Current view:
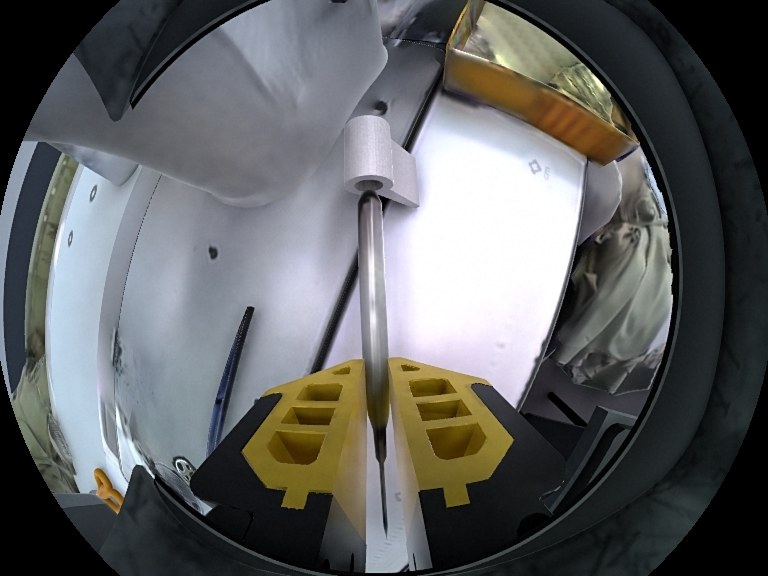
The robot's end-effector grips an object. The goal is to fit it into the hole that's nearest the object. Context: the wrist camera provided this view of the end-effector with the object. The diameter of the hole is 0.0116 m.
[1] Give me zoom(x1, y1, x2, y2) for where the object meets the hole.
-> zoom(290, 160, 400, 270)
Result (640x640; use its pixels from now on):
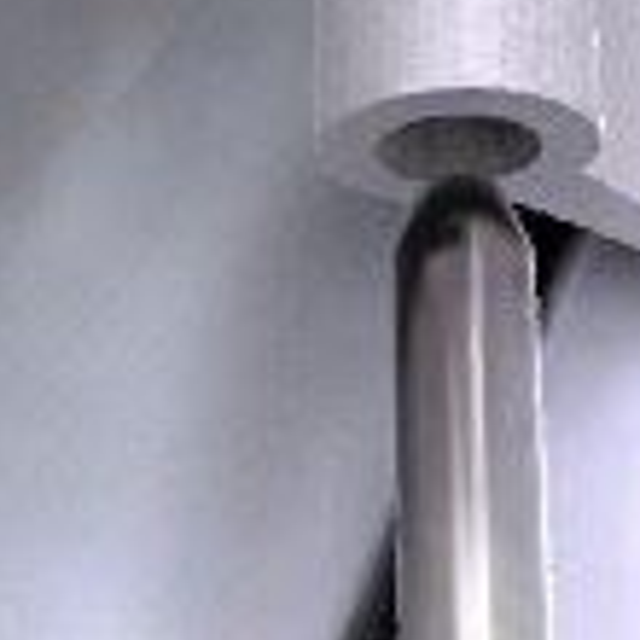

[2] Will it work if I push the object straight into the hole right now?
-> No. Tilt the object's tail end 5° away from the camera, pivoting on its leading end. Then guide it straight in.

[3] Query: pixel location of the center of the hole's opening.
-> (458, 150)

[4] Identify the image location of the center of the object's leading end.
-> (459, 192)

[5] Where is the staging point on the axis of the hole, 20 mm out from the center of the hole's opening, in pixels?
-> (469, 429)

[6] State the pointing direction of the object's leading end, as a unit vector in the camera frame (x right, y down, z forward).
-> [-0.05, -0.99, 0.12]

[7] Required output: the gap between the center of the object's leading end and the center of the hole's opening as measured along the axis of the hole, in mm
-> 3.2 mm

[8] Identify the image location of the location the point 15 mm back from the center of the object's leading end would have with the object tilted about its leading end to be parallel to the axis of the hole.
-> (467, 403)
